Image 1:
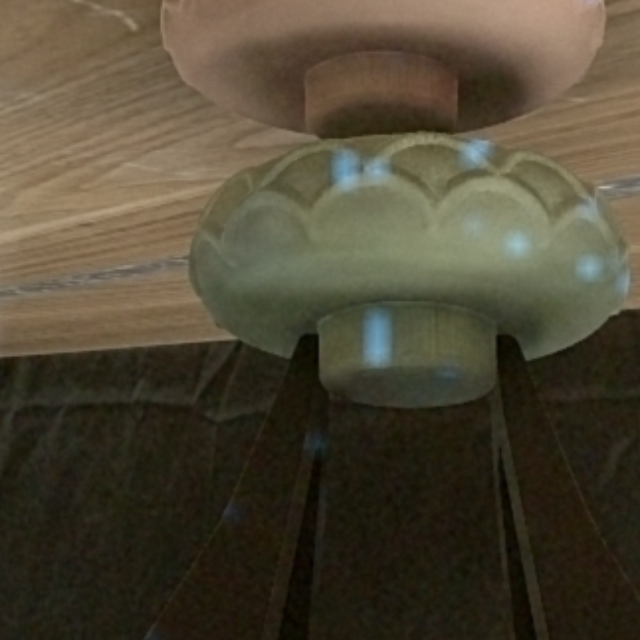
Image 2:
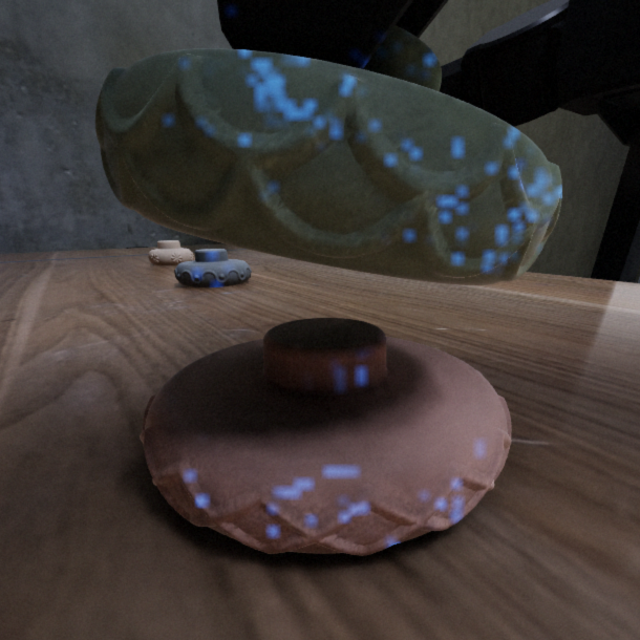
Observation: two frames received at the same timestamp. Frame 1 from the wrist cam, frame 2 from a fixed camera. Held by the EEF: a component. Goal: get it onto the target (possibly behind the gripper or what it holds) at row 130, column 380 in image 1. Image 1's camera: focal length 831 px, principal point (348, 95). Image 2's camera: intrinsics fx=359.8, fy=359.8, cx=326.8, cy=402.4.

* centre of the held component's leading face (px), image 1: (405, 222)
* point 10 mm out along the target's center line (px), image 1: (381, 186)
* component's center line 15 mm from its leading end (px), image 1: (406, 312)
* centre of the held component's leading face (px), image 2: (325, 248)
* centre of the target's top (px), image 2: (324, 330)
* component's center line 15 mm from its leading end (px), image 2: (341, 147)
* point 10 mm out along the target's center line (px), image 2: (323, 280)
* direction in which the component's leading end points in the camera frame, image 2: [-0.17, 0.88, 0.45]
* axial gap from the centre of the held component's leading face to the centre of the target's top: 16 mm
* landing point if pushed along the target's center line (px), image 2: (326, 336)
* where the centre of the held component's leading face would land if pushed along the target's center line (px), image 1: (404, 129)
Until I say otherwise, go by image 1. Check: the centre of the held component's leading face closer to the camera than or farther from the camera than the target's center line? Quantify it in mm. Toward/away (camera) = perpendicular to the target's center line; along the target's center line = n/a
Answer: 1 mm closer
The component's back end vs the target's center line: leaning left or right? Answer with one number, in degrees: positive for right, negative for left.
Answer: 0
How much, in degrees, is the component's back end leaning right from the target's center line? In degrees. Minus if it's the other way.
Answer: 0
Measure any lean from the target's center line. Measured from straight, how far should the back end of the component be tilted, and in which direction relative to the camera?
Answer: 11°, away from the camera
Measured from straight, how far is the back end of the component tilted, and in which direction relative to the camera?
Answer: 11°, toward the camera
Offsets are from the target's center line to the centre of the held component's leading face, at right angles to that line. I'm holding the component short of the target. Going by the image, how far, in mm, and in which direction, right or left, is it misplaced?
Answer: 4 mm, right
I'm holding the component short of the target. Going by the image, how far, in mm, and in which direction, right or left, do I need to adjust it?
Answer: 4 mm, left
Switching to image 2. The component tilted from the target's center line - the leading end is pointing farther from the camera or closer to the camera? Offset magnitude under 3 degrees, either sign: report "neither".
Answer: neither
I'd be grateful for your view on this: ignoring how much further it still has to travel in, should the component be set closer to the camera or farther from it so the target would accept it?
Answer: farther
